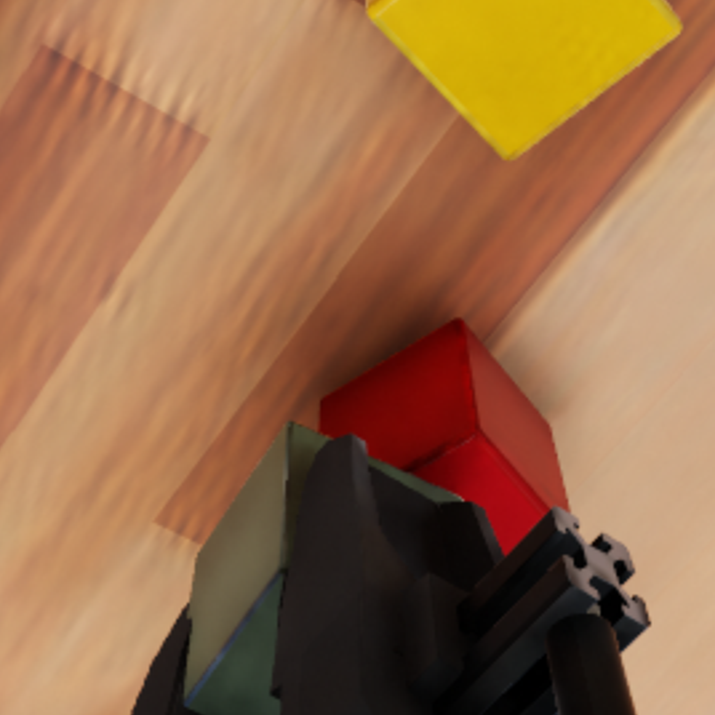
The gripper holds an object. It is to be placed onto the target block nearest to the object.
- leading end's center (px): (328, 525)
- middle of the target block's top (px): (448, 538)
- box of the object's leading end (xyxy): [194, 414, 464, 627]
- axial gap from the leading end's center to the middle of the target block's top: 3.9 mm
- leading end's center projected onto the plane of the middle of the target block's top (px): (328, 506)

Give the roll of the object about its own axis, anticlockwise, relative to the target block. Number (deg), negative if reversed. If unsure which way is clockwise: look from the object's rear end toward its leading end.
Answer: 23.9

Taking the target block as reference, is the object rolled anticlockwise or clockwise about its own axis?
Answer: anticlockwise

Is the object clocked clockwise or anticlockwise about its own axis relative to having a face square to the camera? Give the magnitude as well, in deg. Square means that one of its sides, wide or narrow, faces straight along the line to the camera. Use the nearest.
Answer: 29.2° clockwise

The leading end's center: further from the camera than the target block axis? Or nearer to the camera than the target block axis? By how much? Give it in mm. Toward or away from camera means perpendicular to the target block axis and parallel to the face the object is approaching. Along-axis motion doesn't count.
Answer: 7.2 mm nearer

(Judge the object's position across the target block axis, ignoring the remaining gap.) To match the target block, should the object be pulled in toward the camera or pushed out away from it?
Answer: Pushed out

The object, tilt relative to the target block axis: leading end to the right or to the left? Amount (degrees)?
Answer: 0.6° left

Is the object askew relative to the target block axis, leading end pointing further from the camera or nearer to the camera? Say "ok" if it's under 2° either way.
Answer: ok

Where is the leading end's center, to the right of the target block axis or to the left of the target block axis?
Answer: left

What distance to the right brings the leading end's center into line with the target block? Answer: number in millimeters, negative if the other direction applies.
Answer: 17.9
